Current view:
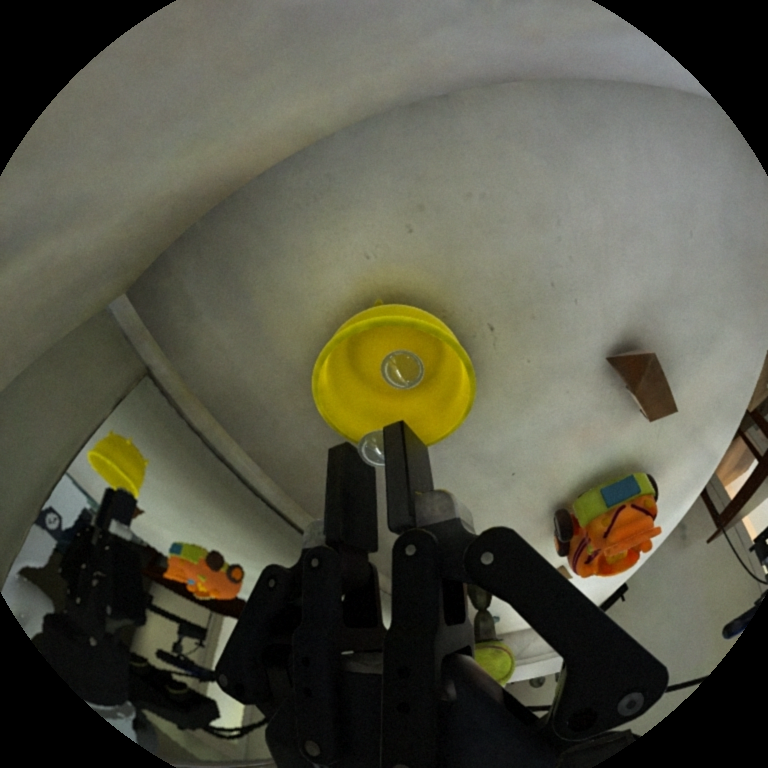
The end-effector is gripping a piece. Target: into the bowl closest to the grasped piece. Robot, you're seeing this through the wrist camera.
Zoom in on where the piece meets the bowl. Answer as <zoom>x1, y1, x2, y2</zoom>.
<zoom>250, 220, 540, 510</zoom>
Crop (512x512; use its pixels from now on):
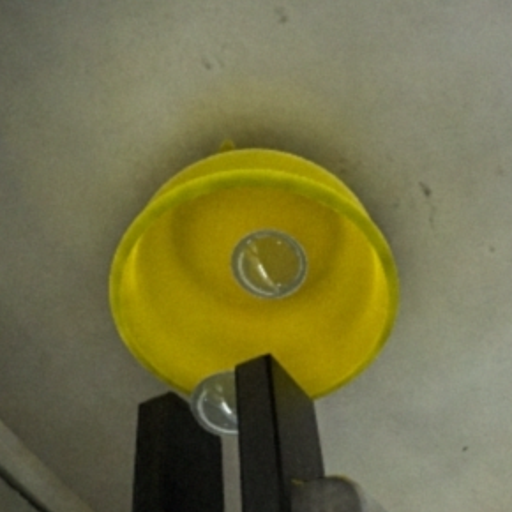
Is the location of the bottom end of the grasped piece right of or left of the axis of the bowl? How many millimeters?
left, 2.6 mm
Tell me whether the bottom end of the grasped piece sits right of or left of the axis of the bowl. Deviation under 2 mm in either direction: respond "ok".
left
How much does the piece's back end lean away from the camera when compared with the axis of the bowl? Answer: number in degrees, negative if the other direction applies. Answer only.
7
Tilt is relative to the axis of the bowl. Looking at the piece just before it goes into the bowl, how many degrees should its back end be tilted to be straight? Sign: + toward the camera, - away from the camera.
+7°
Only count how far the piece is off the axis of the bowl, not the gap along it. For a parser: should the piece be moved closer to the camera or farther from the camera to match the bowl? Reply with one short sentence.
It should be moved closer to the camera.
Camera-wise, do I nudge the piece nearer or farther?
nearer
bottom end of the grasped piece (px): (236, 392)
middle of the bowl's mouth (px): (253, 313)
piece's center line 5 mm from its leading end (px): (236, 410)
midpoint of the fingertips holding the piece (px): (227, 398)
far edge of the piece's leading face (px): (235, 416)
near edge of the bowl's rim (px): (261, 188)
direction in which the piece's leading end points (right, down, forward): [-0.02, -0.67, 0.74]
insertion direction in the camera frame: [0.05, -0.58, 0.81]
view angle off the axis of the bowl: 38°
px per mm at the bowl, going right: 5.0
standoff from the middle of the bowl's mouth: 3.4 mm
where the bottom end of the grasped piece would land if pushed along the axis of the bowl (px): (237, 381)
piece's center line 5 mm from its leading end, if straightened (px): (235, 409)
